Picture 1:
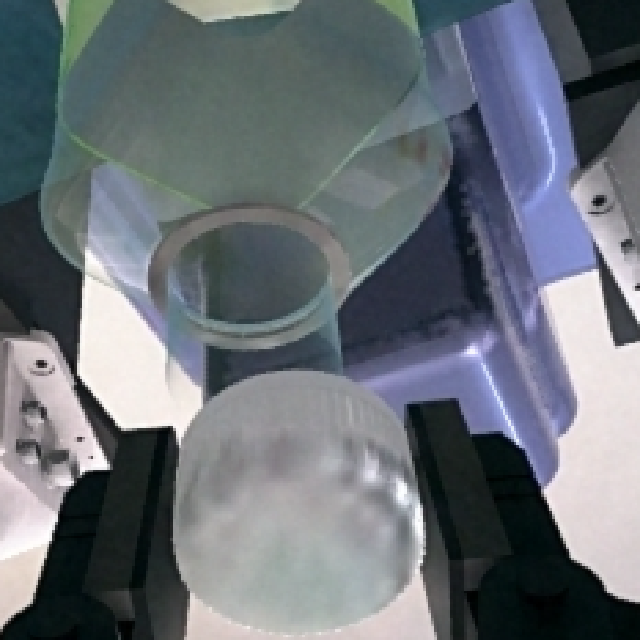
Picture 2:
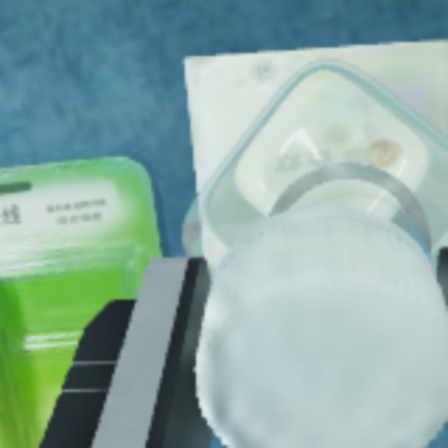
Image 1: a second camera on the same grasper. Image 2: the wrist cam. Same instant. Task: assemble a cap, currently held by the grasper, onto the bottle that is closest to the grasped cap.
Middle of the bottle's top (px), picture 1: (249, 284)
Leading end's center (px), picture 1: (294, 464)
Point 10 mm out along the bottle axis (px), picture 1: (251, 331)
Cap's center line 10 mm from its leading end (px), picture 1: (297, 513)
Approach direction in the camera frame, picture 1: [-0.04, -0.77, 0.63]
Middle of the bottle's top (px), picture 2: (347, 247)
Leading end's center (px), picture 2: (324, 306)
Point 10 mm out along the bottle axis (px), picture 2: (349, 260)
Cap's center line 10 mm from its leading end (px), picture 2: (327, 350)
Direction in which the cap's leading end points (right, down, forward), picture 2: [-0.03, -0.43, 0.90]
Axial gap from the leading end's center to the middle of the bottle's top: 35.1 mm
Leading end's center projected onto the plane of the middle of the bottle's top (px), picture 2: (321, 246)
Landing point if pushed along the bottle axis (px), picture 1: (279, 282)

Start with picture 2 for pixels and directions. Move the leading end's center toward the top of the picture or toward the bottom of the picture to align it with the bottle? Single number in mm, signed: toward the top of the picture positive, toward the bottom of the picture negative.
-0.1

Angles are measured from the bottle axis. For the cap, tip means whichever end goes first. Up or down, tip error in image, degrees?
Up 16°

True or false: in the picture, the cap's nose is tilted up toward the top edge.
True

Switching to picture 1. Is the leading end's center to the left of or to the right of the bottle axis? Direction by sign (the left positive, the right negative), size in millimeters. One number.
-4.8
